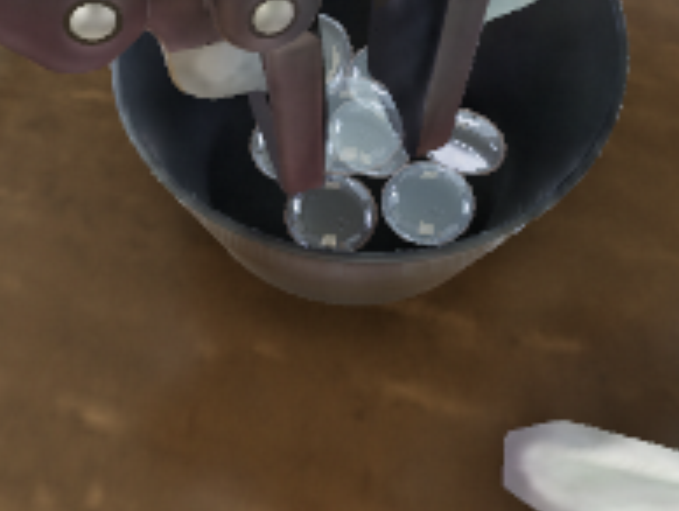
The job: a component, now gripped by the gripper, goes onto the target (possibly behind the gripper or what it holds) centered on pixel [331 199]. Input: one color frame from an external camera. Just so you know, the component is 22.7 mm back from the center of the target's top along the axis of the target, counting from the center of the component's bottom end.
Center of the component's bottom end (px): x=348, y=137
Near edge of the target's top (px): x=329, y=224
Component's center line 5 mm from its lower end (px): x=348, y=118
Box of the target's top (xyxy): [303, 175, 359, 224]
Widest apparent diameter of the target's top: 57 px
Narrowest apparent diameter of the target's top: 48 px
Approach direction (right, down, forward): [0.05, 0.43, 0.90]
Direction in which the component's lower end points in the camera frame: [0.10, 0.50, 0.86]
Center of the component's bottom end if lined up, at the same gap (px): x=336, y=131
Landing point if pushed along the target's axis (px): x=341, y=205
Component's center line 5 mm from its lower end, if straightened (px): x=350, y=119
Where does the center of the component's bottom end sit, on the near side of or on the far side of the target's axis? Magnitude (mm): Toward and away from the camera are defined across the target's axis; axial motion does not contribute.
1.1 mm to the near side
